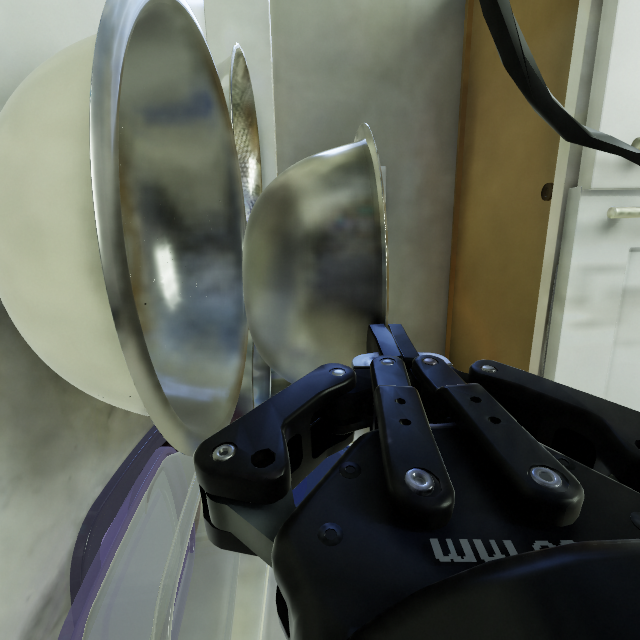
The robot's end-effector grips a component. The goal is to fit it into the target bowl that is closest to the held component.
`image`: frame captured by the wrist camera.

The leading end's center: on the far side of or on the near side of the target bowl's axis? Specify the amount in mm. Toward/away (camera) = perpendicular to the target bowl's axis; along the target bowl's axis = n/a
Can't tell exactly from this view: probably between 11.0 mm to the near side and 0.0 mm. I'd look again from closer, or from another side.
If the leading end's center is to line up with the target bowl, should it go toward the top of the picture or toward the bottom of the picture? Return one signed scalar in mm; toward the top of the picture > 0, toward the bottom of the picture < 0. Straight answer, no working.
27.6
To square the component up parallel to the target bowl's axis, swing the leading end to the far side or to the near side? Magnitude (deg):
near side, 1°
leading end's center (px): [253, 282]
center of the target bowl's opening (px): [204, 244]
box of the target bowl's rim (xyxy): [101, 16, 238, 425]
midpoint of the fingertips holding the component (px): [383, 343]
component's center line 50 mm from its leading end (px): [323, 280]
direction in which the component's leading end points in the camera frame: [-1.00, 0.03, -0.02]
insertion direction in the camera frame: [-1.00, 0.03, -0.03]
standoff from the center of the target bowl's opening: 34.9 mm
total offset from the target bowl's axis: 28.1 mm
